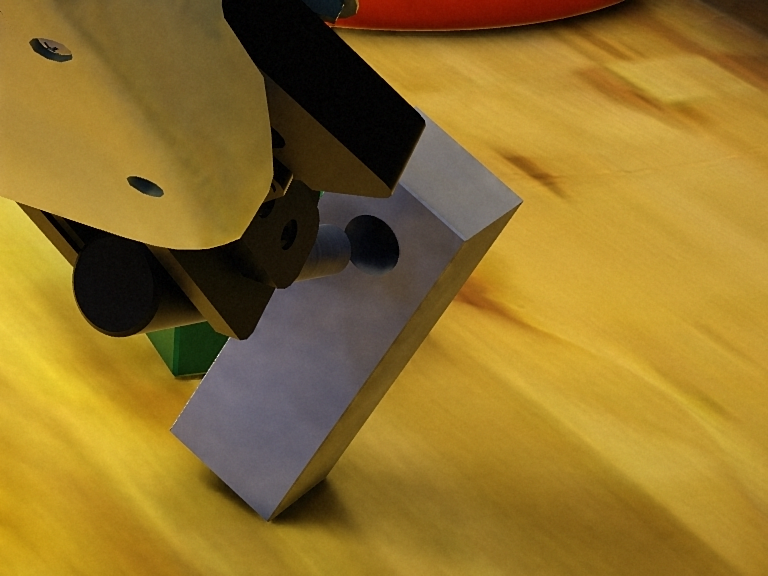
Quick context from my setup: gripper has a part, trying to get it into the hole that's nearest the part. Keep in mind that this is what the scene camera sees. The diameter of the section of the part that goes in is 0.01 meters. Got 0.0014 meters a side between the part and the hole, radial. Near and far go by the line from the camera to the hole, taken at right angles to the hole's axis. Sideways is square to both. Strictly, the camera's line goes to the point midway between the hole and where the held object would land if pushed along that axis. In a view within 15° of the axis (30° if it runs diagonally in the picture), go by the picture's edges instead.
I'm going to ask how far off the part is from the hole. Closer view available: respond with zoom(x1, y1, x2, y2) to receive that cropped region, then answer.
zoom(280, 160, 420, 300)
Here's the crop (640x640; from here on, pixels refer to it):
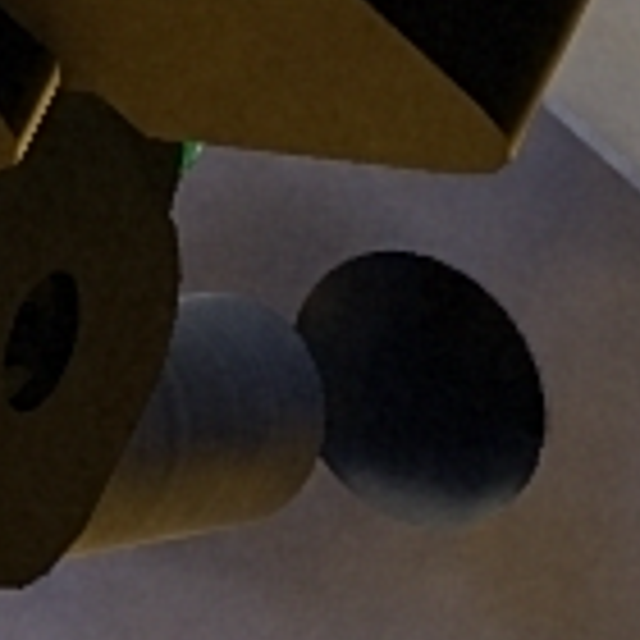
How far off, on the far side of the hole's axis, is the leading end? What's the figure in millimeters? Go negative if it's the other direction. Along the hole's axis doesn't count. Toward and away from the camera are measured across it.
1
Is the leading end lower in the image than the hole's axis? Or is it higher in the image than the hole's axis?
Higher
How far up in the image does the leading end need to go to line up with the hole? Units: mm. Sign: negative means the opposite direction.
-4
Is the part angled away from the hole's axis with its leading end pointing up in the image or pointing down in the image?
Down
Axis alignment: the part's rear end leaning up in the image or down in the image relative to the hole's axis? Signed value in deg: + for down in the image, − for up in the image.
-11
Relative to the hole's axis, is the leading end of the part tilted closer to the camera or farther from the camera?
Farther
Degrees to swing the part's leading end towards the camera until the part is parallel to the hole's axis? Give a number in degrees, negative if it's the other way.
11
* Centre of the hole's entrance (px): (416, 390)
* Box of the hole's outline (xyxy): [289, 250, 545, 529]
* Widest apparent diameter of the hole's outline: 295 px
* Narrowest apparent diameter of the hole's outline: 234 px
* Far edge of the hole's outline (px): (318, 454)
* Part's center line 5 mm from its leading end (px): (181, 416)
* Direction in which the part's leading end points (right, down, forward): [0.46, -0.09, 0.88]
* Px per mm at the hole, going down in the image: 23.2
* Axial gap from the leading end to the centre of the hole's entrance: 10 mm
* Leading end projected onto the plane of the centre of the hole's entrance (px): (356, 330)
